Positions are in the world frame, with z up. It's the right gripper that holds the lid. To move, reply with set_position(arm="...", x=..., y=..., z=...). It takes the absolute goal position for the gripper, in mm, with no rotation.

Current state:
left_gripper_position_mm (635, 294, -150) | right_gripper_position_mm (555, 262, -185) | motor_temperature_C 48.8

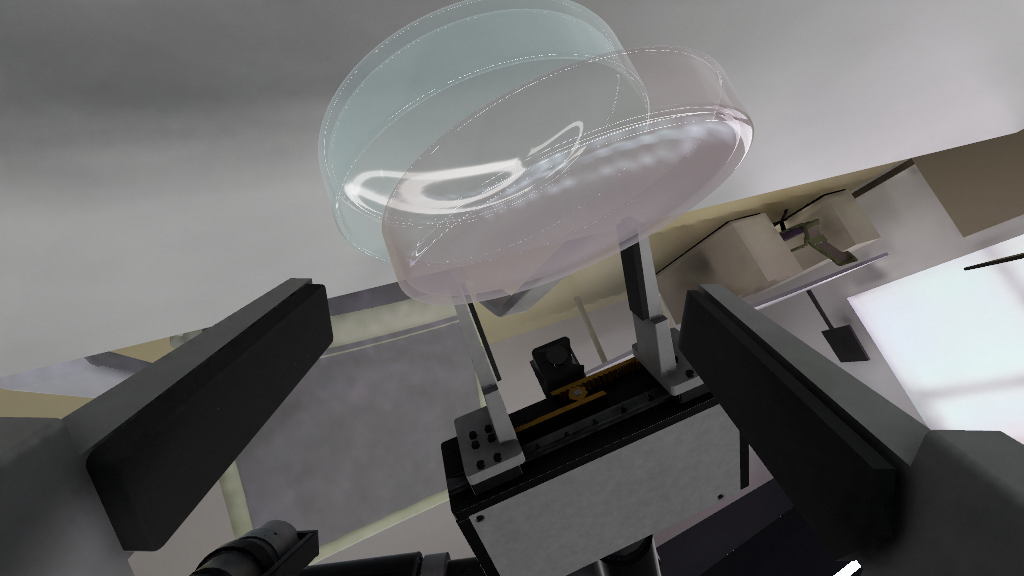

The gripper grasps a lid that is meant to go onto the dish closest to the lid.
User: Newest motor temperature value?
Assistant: 48.8 C
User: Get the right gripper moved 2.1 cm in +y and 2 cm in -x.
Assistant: set_position(arm="right", x=535, y=283, z=-185)
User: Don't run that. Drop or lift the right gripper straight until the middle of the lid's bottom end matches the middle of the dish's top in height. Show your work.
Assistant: Now at (555, 262, -185)
Move by (0, 0, -5)
x: 555 + 0 = 555
y: 262 + 0 = 262
z: -185 - 5 = -190
Answer: set_position(arm="right", x=555, y=262, z=-190)
